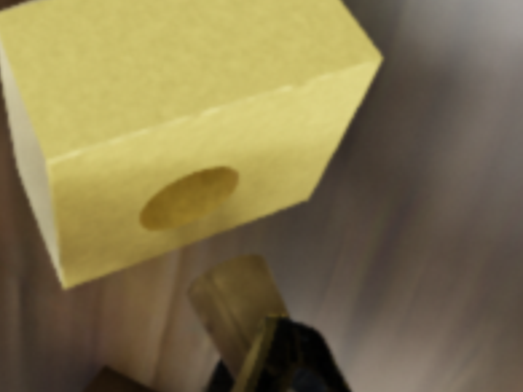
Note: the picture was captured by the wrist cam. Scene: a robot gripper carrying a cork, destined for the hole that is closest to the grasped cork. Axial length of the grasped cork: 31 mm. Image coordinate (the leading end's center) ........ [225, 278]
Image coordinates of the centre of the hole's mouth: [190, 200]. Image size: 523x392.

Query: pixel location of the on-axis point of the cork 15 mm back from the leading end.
[253, 333]
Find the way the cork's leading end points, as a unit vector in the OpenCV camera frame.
[-0.41, -0.77, 0.48]
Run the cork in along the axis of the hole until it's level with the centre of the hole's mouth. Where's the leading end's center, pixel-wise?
[200, 230]
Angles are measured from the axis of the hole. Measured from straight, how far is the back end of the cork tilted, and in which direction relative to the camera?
5°, toward the camera
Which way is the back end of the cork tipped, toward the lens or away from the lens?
Toward the lens
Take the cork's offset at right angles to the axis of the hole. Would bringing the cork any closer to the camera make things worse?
No
